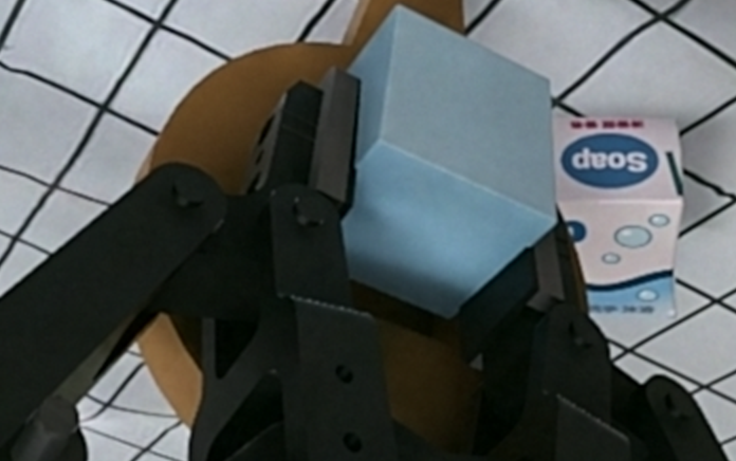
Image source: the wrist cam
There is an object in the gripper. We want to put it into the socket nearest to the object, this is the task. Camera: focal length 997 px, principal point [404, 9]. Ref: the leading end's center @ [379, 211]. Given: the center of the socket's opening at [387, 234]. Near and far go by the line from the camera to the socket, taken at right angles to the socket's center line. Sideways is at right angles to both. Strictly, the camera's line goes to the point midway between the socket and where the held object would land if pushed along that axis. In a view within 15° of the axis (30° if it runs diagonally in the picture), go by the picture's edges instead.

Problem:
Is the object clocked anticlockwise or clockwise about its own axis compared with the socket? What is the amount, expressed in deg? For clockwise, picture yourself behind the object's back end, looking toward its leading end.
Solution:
0°
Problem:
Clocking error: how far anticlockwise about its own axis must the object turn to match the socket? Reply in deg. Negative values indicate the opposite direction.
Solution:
0
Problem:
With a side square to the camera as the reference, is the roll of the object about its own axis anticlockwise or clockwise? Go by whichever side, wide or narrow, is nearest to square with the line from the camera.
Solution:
Anticlockwise
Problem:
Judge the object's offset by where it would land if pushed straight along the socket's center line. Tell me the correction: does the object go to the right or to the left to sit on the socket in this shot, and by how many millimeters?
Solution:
To the right, 4.3 millimeters
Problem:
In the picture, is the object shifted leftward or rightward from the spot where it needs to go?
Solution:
It's shifted leftward.
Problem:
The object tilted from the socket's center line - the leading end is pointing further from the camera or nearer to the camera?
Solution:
Nearer
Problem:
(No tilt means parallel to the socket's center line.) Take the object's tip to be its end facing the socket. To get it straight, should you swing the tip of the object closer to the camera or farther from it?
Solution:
farther
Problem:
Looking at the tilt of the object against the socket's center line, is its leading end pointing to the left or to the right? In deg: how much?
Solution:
0°
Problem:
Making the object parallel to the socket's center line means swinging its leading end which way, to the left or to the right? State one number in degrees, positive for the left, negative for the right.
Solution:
0
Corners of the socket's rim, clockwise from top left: [322, 130], [470, 195], [458, 349], [287, 282]
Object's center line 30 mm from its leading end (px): [458, 123]
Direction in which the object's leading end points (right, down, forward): [-0.50, 0.65, 0.58]
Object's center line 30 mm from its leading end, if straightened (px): [454, 128]
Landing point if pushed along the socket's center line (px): [371, 220]
